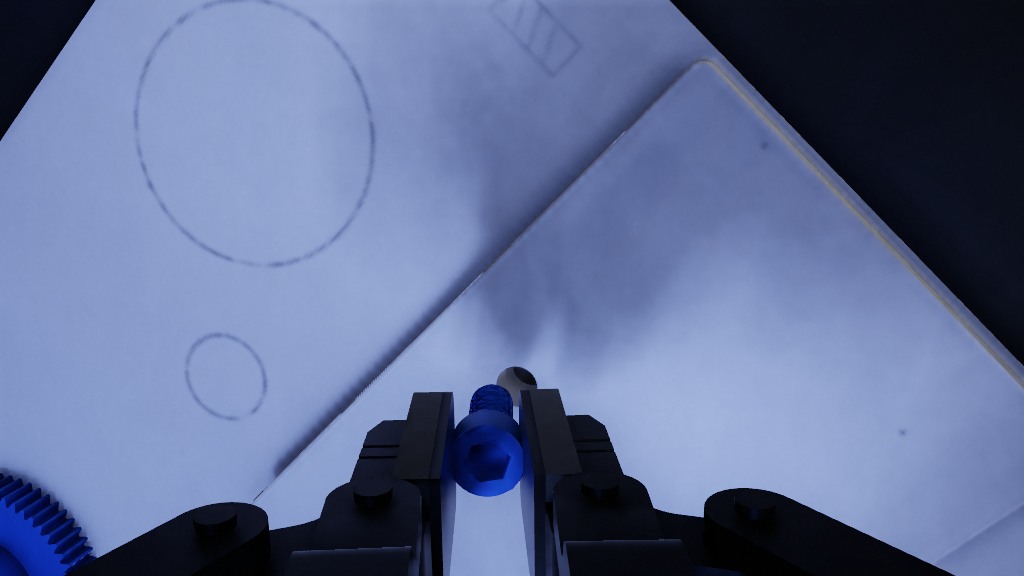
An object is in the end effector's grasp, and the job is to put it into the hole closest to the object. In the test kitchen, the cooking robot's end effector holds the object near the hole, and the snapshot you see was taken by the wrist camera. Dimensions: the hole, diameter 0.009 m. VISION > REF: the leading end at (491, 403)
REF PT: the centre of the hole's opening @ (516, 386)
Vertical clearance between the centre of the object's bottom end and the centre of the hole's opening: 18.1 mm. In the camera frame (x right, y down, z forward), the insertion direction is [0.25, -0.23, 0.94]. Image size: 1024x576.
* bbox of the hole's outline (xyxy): [496, 367, 536, 406]
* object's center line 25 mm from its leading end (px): (487, 454)
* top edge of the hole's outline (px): (516, 367)
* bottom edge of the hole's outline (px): (516, 406)
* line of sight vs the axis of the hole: 25 degrees
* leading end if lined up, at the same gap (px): (494, 417)
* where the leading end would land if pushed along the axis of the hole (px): (514, 373)
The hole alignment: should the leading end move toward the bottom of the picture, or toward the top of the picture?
down
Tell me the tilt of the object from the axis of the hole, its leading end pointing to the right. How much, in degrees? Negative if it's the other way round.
-14
